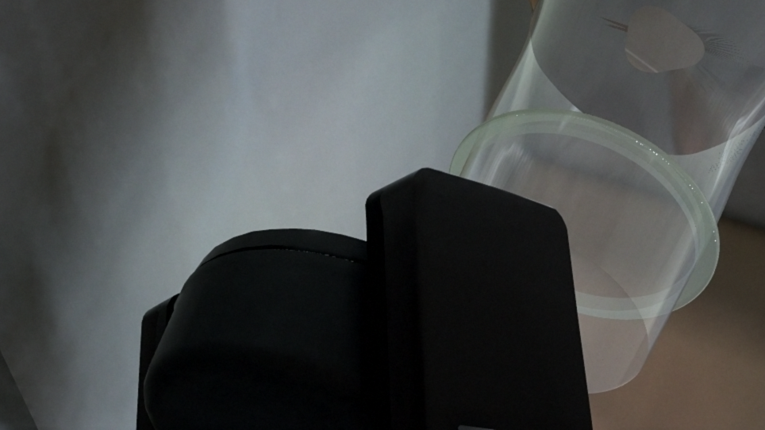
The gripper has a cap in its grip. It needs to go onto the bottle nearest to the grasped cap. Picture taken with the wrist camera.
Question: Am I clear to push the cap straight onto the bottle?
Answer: Not yet. Swing the cap's rear end 9.3 deg left, pivoting on its leading end. Move the cap 16.7 mm right and 5.9 mm away from the camera. Then push it straight on.
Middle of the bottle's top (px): (527, 317)
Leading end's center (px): (355, 340)
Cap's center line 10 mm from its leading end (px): (326, 417)
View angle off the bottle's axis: 54.6 deg
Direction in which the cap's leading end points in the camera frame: [0.30, -0.70, 0.65]
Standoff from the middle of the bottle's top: 18.8 mm
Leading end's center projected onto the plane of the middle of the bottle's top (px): (424, 228)
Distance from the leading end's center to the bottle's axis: 17.8 mm
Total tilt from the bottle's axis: 9.3 deg
